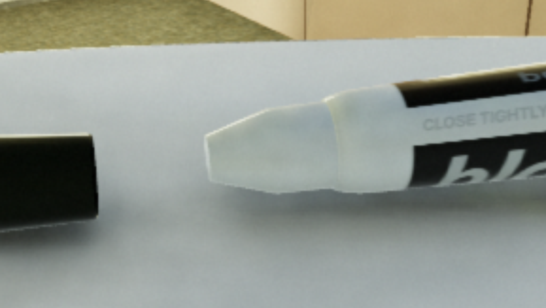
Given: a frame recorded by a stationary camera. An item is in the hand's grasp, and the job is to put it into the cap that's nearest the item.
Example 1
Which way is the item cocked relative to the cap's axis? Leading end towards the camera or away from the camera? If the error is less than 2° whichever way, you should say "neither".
neither
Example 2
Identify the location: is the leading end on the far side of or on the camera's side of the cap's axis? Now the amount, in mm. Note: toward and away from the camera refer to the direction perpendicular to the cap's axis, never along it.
Hard to tell from this view: probably between 13.0 mm to the camera's side and 12.0 mm to the far side. I'd look again from closer, or from another side.
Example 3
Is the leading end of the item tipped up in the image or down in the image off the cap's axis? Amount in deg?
down, 2°
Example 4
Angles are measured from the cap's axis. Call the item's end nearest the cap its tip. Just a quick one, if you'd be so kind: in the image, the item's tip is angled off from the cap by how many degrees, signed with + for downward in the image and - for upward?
+2°
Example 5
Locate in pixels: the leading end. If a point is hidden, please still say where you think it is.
[207, 158]
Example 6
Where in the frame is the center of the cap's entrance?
[93, 176]
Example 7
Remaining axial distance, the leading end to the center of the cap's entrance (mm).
19.2 mm
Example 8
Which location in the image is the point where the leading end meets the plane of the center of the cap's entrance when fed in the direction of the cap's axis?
[93, 167]
